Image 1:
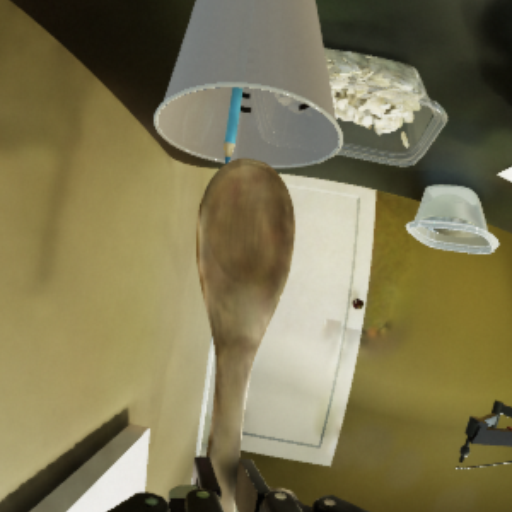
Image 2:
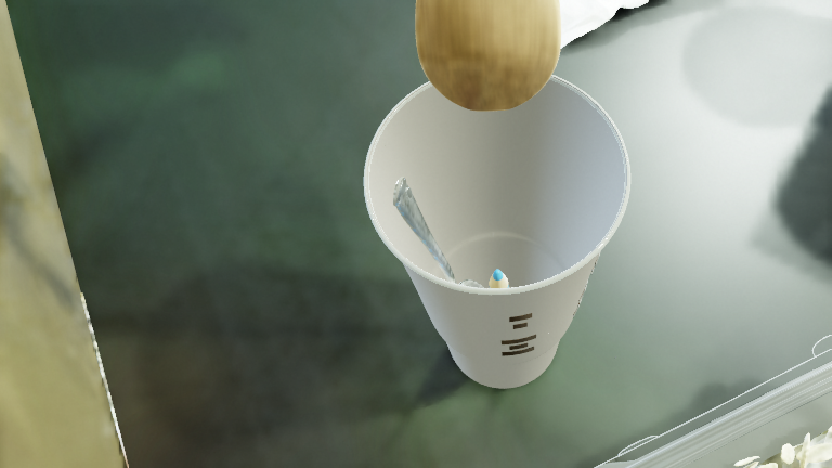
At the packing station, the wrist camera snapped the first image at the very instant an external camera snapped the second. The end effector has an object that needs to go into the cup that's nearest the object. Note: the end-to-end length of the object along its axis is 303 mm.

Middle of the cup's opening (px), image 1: (248, 134)
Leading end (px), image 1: (252, 161)
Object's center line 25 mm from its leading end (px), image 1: (250, 207)
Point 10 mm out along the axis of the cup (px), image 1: (246, 151)
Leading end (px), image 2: (491, 107)
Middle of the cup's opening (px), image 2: (494, 170)
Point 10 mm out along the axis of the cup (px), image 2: (494, 156)
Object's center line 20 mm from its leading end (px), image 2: (489, 66)
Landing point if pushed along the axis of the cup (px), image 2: (492, 139)
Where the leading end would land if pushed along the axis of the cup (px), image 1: (255, 124)

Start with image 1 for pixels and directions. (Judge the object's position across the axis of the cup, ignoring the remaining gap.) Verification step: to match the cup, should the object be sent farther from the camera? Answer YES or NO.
YES

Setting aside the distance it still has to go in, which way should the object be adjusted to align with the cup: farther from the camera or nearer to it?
Farther

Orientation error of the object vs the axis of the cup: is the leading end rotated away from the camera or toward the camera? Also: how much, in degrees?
7.4° away

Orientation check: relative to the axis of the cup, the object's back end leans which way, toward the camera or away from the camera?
Toward

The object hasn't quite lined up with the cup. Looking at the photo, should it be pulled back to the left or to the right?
It should be pulled back to the left.

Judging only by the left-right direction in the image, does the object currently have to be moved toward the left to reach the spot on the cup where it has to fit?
Yes

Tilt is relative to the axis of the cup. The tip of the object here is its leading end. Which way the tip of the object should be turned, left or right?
It should be turned to the right.
